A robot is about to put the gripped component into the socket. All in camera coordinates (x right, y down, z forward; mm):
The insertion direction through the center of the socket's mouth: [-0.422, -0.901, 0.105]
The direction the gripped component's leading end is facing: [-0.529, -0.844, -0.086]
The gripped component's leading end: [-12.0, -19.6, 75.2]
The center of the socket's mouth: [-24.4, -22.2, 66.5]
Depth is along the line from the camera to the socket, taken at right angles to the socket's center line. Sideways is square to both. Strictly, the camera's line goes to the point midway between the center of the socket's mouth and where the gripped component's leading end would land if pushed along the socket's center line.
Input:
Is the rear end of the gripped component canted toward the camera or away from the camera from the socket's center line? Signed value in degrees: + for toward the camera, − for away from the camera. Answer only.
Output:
-10
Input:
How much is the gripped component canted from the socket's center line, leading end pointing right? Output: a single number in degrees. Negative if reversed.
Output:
-8
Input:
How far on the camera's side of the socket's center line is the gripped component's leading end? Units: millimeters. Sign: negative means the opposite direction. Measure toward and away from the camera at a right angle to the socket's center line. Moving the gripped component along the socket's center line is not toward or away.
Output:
-8
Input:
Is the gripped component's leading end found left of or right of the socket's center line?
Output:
right
